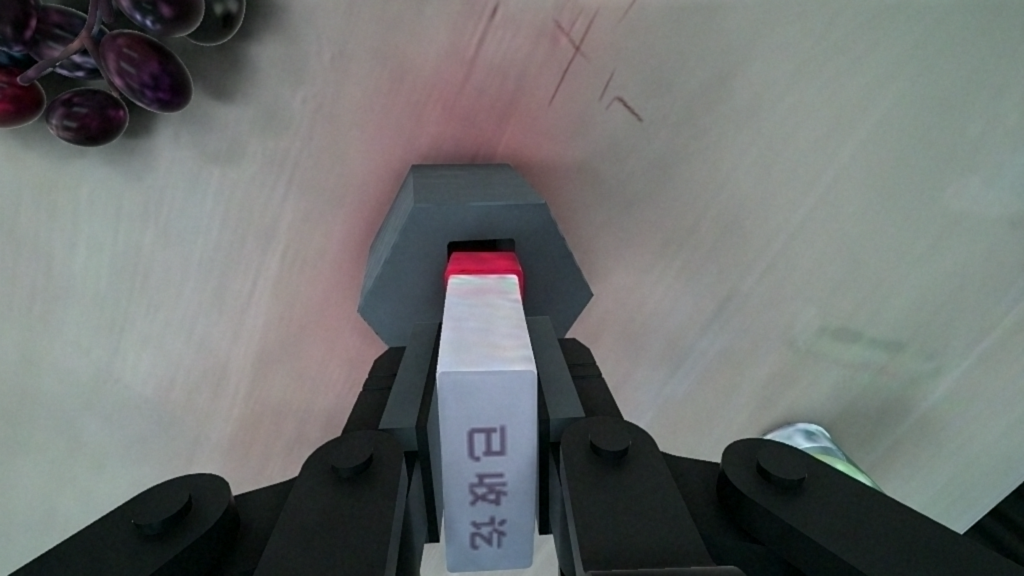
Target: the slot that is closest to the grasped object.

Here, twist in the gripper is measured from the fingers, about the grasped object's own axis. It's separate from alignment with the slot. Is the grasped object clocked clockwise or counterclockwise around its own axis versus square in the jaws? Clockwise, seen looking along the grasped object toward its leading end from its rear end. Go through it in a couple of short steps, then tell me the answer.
Across its leading end, its midline runs from (452, 319) to (515, 318)
Square in the fingers, that would run from (452, 320) to (515, 317)
So it's rolled about 2° clockwise
Final answer: clockwise

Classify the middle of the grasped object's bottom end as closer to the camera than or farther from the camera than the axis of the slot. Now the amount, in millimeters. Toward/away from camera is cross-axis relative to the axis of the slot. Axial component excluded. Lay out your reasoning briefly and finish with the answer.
Leading end at (484, 318), slot at (481, 304)
Gap along the axis ≈ 5.0 mm
Pushed straight in, it lands at (481, 310)
Its miss has a component of 5.7 px farther from the camera
Scale that way ≈ 3.02 px/mm
Offset = 5.7 / 3.02 = 1.9 mm
Final answer: farther, 1.9 mm

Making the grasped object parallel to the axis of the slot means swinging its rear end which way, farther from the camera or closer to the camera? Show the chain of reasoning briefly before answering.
Leading end at (484, 318)
50 mm back along its center line: (486, 417)
If it were straight, that would be at (525, 456)
The difference has a component of 43.5 px closer to the camera
At about 4.12 px/mm, that's 43.5 / 4.12 = 10.6 mm
Its rear end leans asin(10.6 / 50) = 12° that way, so its leading end points farther from the camera
Final answer: farther

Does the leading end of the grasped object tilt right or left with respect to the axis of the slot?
right

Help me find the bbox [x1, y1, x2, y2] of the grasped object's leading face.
[450, 251, 516, 381]

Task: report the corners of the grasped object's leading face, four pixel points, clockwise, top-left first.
(450, 251), (516, 251), (514, 380), (454, 381)

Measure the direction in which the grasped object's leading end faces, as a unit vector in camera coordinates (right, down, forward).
[-0.07, -0.27, 0.96]

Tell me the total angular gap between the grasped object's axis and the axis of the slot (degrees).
13 degrees
